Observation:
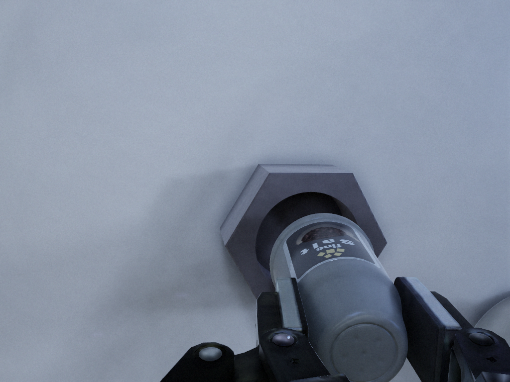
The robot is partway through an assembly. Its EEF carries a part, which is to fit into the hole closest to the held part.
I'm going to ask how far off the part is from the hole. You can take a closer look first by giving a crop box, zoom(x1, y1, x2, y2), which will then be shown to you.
zoom(170, 72, 480, 382)
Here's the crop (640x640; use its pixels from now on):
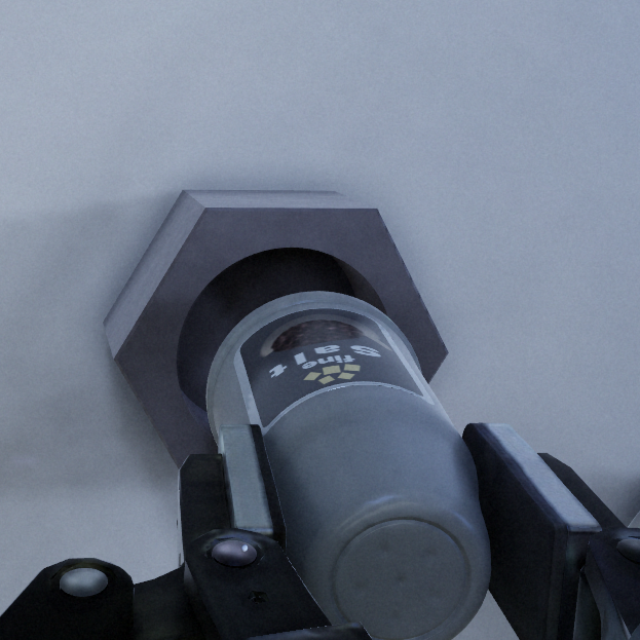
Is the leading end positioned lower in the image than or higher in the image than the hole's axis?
lower
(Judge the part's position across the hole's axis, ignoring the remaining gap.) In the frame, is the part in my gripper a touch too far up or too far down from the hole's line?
down
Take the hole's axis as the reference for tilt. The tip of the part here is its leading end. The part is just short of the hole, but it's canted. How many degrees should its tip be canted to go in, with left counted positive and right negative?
+6°
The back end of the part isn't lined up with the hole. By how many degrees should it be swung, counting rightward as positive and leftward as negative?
+6°
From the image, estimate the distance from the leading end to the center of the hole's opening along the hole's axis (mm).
14
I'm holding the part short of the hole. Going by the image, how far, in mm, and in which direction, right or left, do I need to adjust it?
2 mm, left
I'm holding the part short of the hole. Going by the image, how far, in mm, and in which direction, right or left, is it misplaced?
2 mm, right
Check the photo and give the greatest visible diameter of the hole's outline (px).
222
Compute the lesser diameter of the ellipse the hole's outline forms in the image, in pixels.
206
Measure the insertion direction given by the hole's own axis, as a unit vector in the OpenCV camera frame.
[-0.15, -0.18, 0.97]
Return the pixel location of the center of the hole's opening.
(286, 356)
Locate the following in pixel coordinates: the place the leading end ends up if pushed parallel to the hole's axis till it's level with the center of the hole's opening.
(294, 372)
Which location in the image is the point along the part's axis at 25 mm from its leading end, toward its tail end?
(335, 442)
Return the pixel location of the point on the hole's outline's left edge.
(176, 361)
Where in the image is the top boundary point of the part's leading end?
(315, 289)
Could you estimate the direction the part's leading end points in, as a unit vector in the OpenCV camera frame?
[-0.04, -0.23, 0.97]
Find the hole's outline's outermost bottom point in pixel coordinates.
(284, 461)
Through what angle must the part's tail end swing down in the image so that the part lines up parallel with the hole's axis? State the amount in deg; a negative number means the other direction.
-3
